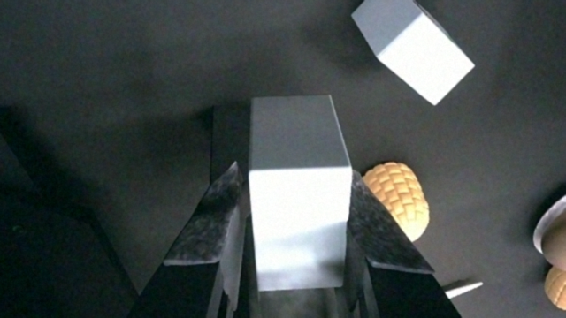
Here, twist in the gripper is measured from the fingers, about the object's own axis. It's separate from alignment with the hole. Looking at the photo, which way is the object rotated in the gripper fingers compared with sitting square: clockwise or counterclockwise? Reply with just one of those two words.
counterclockwise
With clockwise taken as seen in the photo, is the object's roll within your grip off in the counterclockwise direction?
Yes
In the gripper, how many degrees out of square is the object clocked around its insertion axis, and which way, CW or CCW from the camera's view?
2.6° CCW
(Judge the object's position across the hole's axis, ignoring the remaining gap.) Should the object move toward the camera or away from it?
away
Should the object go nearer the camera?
No
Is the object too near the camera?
Yes
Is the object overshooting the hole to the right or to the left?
left
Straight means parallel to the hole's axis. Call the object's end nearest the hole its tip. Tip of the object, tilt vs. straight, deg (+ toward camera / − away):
7.7°
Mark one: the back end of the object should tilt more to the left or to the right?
right
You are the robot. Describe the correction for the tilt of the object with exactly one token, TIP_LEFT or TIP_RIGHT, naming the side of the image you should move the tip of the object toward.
TIP_LEFT
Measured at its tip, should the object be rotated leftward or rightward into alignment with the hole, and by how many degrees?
Leftward, 4.9°
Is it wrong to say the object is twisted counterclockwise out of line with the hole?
Yes
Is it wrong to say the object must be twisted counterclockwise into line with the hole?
No
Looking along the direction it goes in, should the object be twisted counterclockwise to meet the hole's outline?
Yes.
